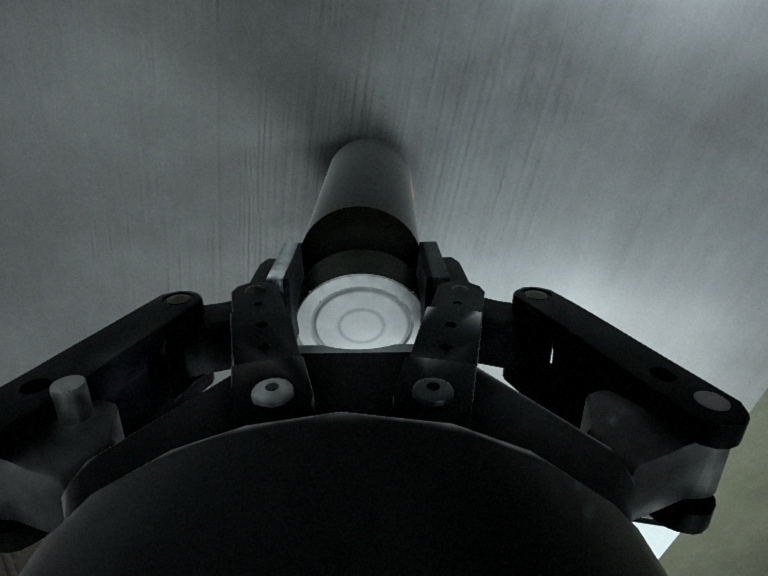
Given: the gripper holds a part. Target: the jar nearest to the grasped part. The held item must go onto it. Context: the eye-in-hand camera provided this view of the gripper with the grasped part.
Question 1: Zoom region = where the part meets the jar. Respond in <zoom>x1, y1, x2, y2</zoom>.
<zoom>270, 180, 520, 430</zoom>
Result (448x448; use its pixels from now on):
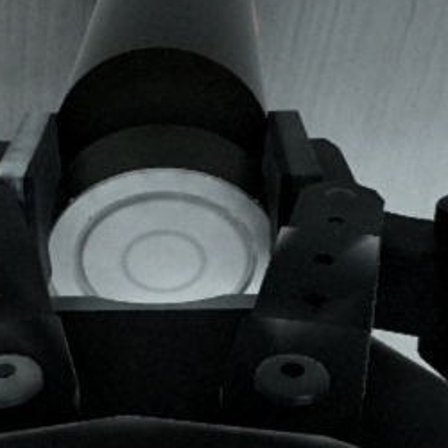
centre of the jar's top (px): (162, 151)
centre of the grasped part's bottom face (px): (163, 214)
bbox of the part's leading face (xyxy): [53, 124, 272, 291]
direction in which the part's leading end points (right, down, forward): [-0.04, -0.64, 0.77]
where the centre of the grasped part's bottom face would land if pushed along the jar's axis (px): (165, 199)
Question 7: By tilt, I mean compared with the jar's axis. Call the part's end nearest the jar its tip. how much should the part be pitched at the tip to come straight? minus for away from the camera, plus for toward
-9°
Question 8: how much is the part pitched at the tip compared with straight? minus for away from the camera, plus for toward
+9°
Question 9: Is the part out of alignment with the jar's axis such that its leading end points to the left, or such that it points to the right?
left
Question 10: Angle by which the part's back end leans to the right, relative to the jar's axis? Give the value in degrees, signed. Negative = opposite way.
4
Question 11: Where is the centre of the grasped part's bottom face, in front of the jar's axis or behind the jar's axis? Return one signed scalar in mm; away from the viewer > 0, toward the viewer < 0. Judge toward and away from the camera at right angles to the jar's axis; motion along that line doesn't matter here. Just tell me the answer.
10.2
